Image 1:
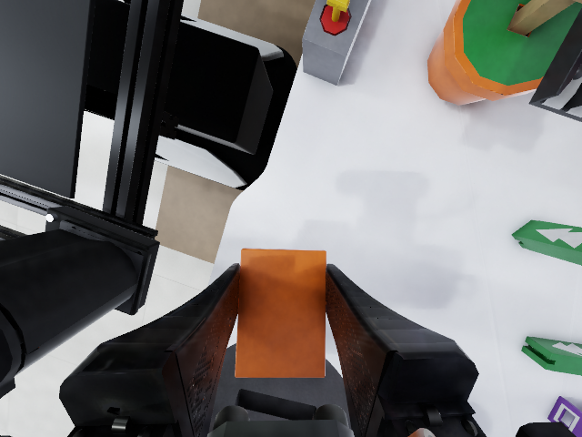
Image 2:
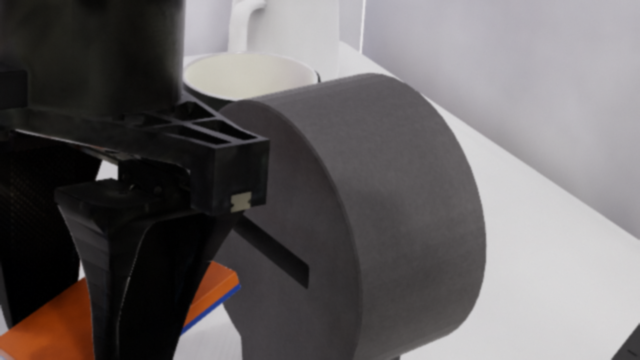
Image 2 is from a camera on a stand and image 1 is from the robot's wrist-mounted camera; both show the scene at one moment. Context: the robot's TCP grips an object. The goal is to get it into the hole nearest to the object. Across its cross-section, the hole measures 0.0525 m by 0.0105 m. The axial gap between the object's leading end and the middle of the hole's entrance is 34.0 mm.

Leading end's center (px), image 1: (280, 373)
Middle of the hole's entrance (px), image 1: (276, 406)
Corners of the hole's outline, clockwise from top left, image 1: (239, 388), (316, 406), (317, 426), (233, 406)
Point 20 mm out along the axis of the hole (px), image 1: (282, 381)
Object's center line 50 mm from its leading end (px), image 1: (283, 283)
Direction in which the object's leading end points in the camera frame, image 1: [-0.03, 1.00, -0.09]
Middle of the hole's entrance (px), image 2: (268, 246)
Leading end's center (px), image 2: (194, 257)
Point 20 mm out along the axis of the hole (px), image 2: (223, 260)
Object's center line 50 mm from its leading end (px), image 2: (82, 341)
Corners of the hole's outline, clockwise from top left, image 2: (232, 206), (309, 266), (308, 290), (232, 229)
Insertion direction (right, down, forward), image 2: [0.81, -0.23, 0.55]
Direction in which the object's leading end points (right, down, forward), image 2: [0.68, -0.52, 0.52]
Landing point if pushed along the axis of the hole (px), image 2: (273, 233)
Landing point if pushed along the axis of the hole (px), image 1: (270, 419)
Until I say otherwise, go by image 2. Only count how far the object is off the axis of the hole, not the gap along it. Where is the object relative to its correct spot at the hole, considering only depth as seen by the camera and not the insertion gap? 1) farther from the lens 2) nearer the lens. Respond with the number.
2
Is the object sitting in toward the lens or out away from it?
in
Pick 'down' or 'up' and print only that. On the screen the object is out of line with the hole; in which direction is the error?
up
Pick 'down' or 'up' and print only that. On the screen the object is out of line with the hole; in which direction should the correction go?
down
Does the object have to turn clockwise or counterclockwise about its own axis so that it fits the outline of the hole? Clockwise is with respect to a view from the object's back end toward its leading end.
Clockwise
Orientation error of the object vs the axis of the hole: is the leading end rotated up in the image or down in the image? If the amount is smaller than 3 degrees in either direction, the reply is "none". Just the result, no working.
Up
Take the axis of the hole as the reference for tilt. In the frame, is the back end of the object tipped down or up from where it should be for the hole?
down
